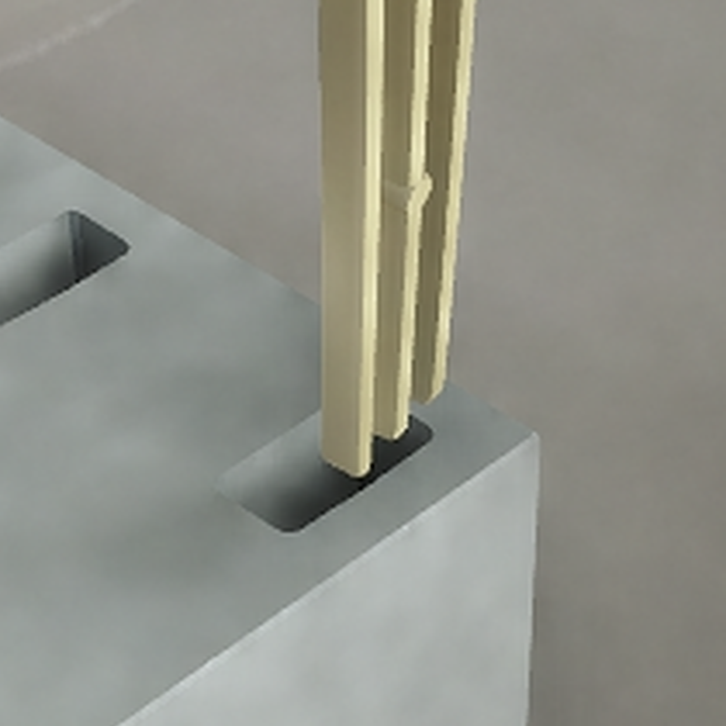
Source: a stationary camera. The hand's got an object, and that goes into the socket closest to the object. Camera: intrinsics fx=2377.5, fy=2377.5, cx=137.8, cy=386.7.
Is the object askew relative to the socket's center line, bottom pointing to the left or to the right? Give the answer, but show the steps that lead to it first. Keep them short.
Bottom at (383, 426)
30 mm back along its center line: (399, 85)
If it were straight, that would be at (380, 9)
The difference has a component of 16.5 px to the right
At about 18.64 px/mm, that's 16.5 / 18.64 = 0.9 mm
Its tail end leans asin(0.9 / 30) = 2° that way, so its bottom points to the left
Final answer: Left
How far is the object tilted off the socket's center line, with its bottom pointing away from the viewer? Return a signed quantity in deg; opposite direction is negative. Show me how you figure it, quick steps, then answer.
If it were straight, the object would be seen about 50° from end-on
It's seen about 37° from end-on
Its tail end leans 50 - 37 = 13° toward the viewer, so its bottom points away from the viewer
Final answer: 13
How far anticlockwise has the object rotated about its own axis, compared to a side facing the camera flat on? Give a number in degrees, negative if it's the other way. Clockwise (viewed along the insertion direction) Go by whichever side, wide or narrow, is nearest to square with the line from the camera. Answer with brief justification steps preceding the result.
Across its bottom, its midline runs from (363, 414) to (403, 438)
Square to the camera, that would run from (358, 425) to (408, 427)
So it's rolled about 33° clockwise
Final answer: -33
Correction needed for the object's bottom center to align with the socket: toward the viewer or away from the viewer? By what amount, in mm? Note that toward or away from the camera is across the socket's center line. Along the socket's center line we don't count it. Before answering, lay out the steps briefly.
Bottom at (383, 426), socket at (326, 458)
Gap along the axis ≈ 7.6 mm
Pushed straight in, it lands at (383, 515)
Its miss has a component of 57.4 px toward the viewer
Scale that way ≈ 10.1 px/mm
Offset = 57.4 / 10.1 = 5.7 mm
Final answer: Away, 5.7 mm
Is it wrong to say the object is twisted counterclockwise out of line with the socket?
No
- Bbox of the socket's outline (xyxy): [207, 383, 444, 539]
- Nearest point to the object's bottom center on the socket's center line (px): (324, 370)
